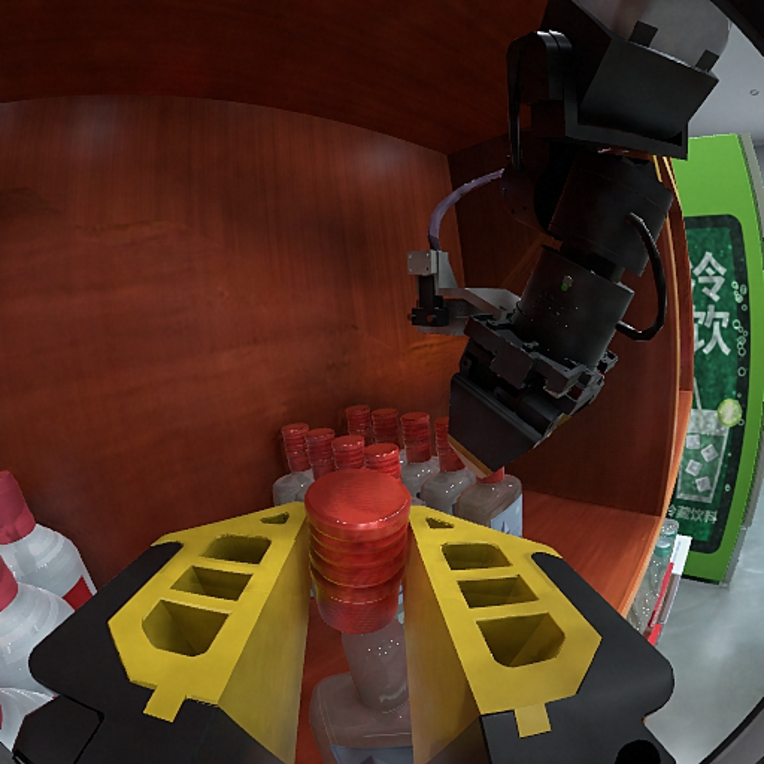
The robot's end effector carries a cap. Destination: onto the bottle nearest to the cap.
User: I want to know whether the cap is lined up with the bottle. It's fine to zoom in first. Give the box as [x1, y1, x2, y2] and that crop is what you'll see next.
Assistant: [180, 330, 540, 690]
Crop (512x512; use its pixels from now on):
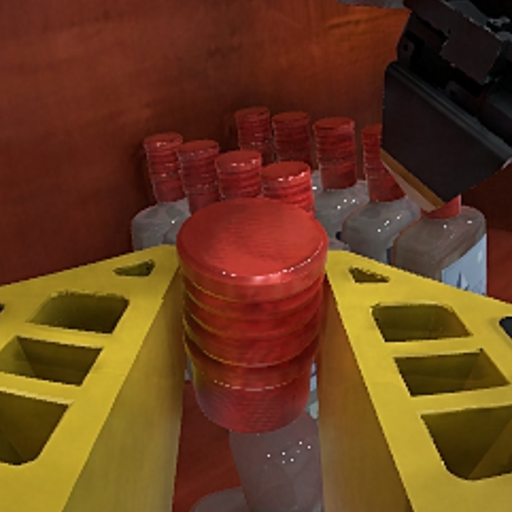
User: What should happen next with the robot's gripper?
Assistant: Swing the cap's back end 7° to the left and 9° further from the camera, pivoting on its leading end. Move the cap 2.3 mm to the right and 4.1 mm further from the camera. Then push it straight on.
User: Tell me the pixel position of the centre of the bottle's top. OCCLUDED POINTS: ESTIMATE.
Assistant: [273, 433]
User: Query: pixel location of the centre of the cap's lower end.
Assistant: [252, 391]
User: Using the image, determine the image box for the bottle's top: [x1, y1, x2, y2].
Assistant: [228, 403, 317, 465]
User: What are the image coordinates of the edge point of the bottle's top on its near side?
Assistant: [280, 464]
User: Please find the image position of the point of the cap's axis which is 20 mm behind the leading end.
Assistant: [252, 315]
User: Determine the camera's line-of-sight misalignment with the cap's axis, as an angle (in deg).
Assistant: 39
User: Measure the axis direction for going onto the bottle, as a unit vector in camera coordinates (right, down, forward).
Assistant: [0.11, 0.98, 0.17]
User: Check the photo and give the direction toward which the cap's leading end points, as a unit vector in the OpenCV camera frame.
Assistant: [-0.03, 0.95, 0.30]
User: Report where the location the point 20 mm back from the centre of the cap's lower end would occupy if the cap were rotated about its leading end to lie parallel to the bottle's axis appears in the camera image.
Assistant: [235, 305]
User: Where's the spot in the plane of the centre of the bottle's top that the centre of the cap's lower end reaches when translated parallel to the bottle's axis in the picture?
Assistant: [264, 448]
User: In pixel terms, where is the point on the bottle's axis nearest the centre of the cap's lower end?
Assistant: [261, 375]
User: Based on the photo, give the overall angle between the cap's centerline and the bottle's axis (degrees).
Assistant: 11
